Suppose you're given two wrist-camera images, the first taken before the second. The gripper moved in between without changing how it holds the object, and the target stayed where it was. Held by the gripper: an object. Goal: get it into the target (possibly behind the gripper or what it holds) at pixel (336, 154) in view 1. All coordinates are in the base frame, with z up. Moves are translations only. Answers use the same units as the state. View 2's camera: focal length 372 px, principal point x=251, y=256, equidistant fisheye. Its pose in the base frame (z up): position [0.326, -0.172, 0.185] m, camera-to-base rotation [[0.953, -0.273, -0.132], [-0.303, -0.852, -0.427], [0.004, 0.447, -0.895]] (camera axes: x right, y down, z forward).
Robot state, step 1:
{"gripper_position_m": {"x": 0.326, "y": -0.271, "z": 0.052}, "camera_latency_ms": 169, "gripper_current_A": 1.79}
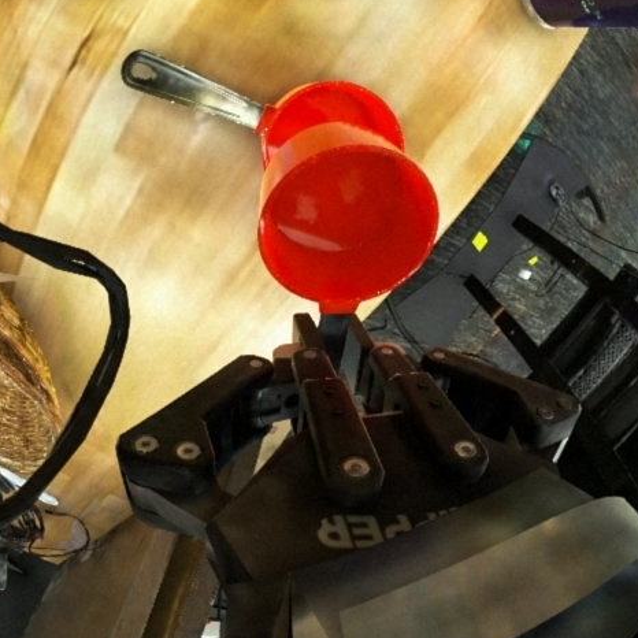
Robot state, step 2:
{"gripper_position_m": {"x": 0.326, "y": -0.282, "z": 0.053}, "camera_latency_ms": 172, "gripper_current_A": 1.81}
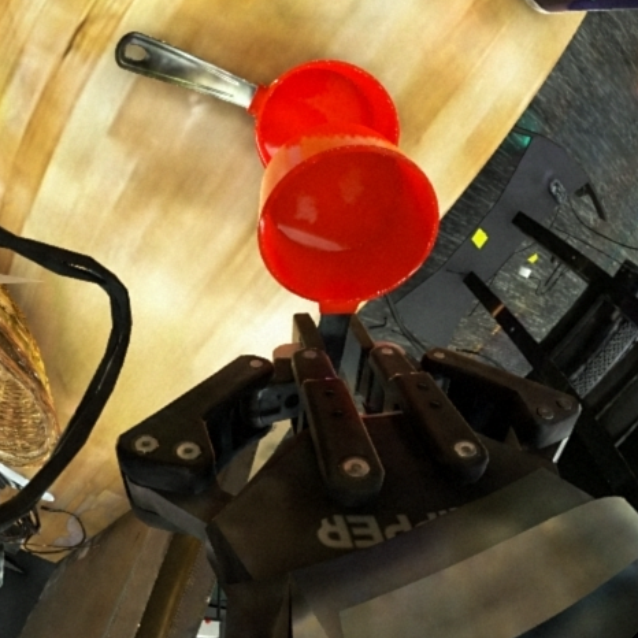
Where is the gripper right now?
{"x": 0.326, "y": -0.282, "z": 0.053}
